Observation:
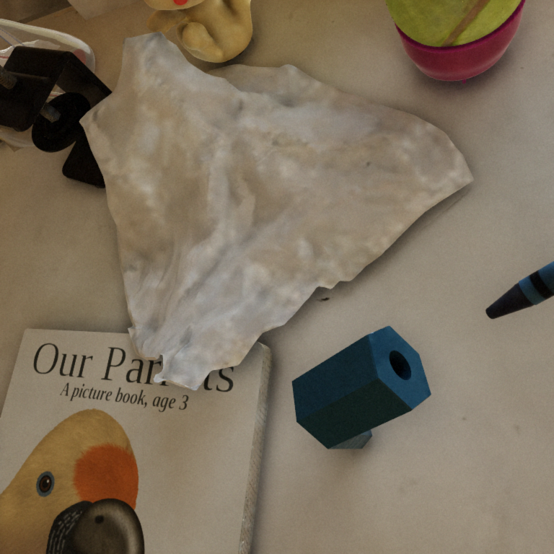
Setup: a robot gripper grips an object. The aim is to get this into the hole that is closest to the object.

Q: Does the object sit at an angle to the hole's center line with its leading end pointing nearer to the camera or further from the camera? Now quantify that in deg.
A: 0.6 degrees nearer
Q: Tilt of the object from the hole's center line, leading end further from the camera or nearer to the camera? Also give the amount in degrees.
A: 0.6 degrees nearer
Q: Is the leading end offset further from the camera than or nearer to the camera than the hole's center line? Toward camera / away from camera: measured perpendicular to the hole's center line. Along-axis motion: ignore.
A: further
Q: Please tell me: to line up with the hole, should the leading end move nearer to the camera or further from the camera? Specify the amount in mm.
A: 8.5 mm nearer
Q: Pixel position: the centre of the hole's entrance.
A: [400, 365]
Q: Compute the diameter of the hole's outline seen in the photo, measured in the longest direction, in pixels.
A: 33
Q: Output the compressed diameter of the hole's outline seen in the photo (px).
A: 16
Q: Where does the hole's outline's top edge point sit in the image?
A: [391, 350]
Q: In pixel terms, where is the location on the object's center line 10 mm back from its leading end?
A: [519, 297]
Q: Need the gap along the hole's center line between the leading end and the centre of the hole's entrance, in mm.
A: 29.2
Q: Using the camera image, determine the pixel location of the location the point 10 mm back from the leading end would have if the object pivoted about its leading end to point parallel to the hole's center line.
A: [519, 297]
